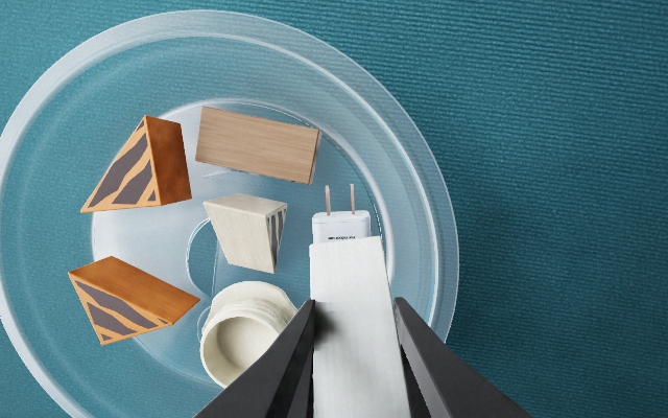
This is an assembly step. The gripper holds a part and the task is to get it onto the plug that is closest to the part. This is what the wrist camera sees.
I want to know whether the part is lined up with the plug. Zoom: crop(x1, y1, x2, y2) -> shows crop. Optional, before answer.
crop(230, 120, 490, 380)
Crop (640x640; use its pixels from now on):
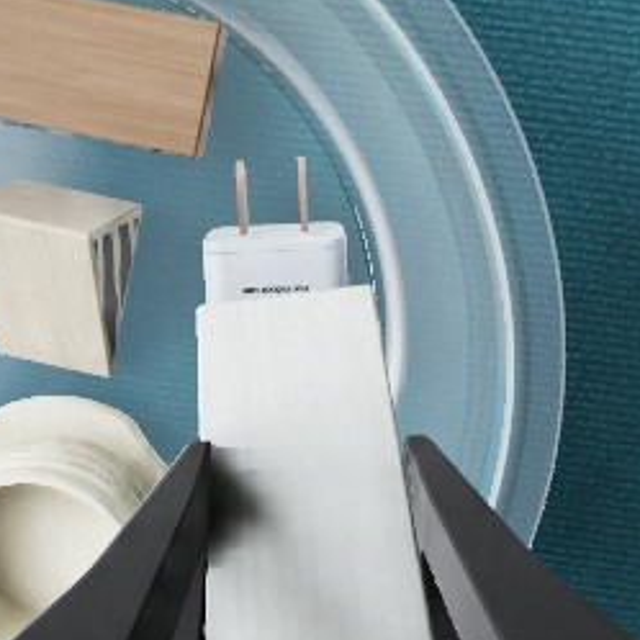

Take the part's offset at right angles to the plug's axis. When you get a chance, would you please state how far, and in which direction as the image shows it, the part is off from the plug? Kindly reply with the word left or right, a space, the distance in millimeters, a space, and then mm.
right 5 mm

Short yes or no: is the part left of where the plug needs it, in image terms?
No

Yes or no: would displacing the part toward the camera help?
Yes

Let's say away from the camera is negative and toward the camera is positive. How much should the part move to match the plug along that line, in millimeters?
+2 mm

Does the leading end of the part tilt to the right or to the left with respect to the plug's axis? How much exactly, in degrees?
Left, 0.5°

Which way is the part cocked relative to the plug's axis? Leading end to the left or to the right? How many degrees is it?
Left, 0.5°

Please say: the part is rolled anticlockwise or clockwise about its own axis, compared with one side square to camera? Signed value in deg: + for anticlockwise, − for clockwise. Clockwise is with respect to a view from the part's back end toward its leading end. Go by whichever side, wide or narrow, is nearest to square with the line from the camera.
+6.7

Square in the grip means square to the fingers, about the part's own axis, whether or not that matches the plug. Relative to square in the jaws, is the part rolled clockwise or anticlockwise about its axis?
Anticlockwise

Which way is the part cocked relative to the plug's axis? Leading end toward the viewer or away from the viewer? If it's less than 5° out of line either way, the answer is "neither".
neither

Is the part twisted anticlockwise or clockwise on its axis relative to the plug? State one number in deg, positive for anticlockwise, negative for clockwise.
+4.6

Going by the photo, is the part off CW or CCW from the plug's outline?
It's off 4.6° CCW.
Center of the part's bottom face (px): (301, 414)
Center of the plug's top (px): (278, 345)
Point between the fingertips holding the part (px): (309, 471)
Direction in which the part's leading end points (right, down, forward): [0.05, -0.22, 0.97]
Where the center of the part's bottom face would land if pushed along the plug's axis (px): (301, 355)
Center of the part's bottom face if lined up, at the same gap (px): (273, 402)
